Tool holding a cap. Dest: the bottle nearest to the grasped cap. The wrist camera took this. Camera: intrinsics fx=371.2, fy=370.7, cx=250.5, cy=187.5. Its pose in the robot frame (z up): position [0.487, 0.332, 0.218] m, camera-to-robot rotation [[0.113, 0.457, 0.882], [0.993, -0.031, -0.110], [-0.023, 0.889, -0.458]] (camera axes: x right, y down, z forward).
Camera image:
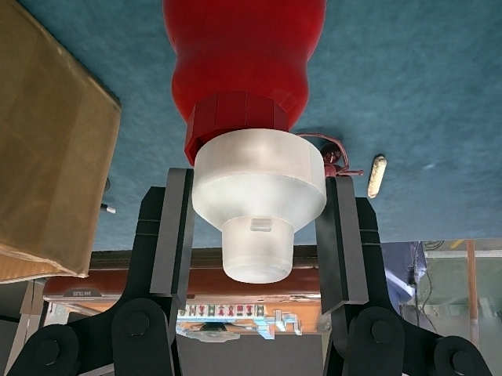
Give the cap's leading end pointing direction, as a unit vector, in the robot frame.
[0.02, 0.00, -1.00]
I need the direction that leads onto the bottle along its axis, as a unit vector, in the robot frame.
[0.00, 0.00, -1.00]
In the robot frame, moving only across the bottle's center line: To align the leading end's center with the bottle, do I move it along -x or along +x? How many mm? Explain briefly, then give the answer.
Move right ≈ -7.3 mm, along [0.14, 0.99, 0.00]
Move farther from the camera ≈ 2.6 mm, along [0.99, -0.14, 0.00]
x: -7.3 × 0.14 + 2.6 × 0.99 = 1.6 mm
=> +x, 1.6 mm
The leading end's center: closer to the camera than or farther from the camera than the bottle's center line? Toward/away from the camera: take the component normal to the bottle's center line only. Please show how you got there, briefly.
Leading end at (258, 166), bottle at (237, 156)
Gap along the axis ≈ 5.2 mm
Pushed straight on, it lands at (259, 153)
Its miss has a component of 4.1 px closer to the camera
Scale that way ≈ 1.6 px/mm
Offset = 4.1 / 1.6 = 2.6 mm
=> closer
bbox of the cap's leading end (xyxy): [195, 127, 322, 195]
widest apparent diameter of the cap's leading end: 128 px
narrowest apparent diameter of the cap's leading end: 68 px
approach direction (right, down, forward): [0.02, -0.89, 0.46]
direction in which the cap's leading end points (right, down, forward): [0.02, -0.88, 0.47]
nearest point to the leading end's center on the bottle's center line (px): (236, 169)
